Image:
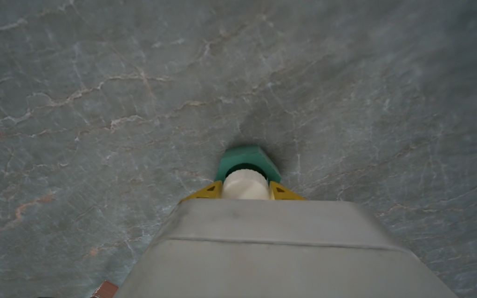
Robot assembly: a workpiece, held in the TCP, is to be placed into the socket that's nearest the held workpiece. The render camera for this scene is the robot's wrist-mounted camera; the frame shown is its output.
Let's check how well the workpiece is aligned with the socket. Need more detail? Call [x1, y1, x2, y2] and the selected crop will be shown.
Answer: [190, 130, 290, 230]
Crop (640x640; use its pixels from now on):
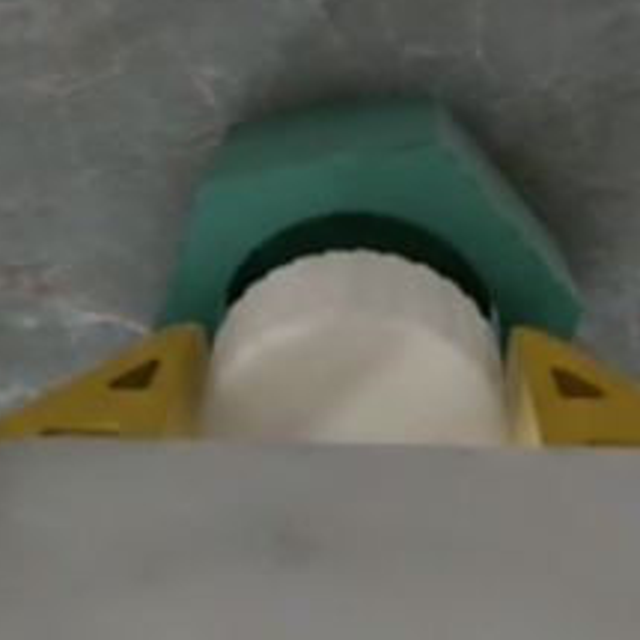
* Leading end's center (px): (355, 378)
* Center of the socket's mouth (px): (356, 342)
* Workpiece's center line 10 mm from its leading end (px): (354, 423)
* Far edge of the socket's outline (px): (351, 462)
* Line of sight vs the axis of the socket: 30.2°
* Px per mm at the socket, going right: 6.7
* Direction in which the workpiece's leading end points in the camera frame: [0.05, -0.36, 0.93]
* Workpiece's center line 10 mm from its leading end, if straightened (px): (353, 419)
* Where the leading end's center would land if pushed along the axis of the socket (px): (356, 353)

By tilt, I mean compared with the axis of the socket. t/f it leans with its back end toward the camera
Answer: false

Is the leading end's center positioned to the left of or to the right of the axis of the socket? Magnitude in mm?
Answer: Right, 0.1 mm

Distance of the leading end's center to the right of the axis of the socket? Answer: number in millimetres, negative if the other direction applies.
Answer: 0.1

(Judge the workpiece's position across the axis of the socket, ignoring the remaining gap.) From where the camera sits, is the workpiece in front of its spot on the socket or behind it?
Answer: behind

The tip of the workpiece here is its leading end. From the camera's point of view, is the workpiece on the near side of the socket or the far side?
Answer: The far side.

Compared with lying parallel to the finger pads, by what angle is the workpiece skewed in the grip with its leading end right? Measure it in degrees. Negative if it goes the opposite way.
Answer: -1.8

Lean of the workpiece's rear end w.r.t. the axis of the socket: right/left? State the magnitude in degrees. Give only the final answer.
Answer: Right, 0.8°
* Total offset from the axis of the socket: 1.9 mm
